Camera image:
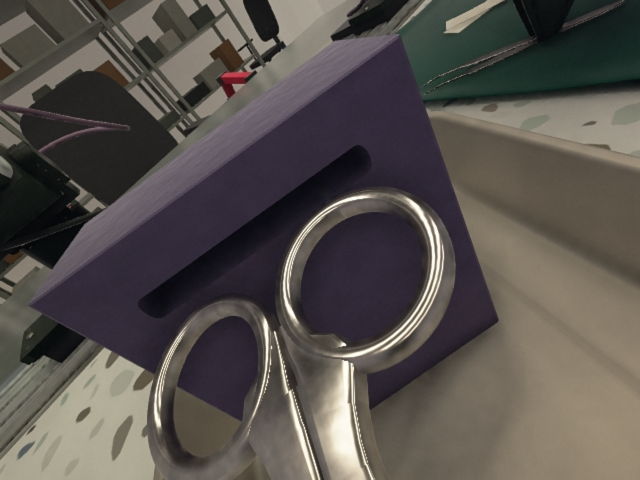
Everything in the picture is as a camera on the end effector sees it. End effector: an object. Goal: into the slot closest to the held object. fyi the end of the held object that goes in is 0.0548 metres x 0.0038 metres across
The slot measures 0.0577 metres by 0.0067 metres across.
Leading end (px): (259, 262)
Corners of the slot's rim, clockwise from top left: (132, 304), (361, 140), (375, 167), (157, 321)
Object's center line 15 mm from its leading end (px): (281, 329)
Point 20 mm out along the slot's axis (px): (271, 294)
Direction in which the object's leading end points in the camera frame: [-0.35, -0.61, 0.71]
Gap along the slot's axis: 10.6 mm
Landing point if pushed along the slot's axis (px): (252, 234)
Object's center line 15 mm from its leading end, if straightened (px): (274, 319)
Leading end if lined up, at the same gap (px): (262, 262)
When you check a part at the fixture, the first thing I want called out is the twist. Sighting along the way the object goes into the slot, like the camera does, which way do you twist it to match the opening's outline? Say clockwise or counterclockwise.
clockwise
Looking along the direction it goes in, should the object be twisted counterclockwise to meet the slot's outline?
No.
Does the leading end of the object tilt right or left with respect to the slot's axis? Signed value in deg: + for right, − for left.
-2
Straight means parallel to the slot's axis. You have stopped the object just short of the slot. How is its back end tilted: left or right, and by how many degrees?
Right, 2°
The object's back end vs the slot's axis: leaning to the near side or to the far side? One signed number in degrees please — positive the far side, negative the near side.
+10
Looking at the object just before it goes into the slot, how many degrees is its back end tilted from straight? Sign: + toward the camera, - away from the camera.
-10°
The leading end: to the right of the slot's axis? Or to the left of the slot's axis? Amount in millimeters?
0.5 mm left
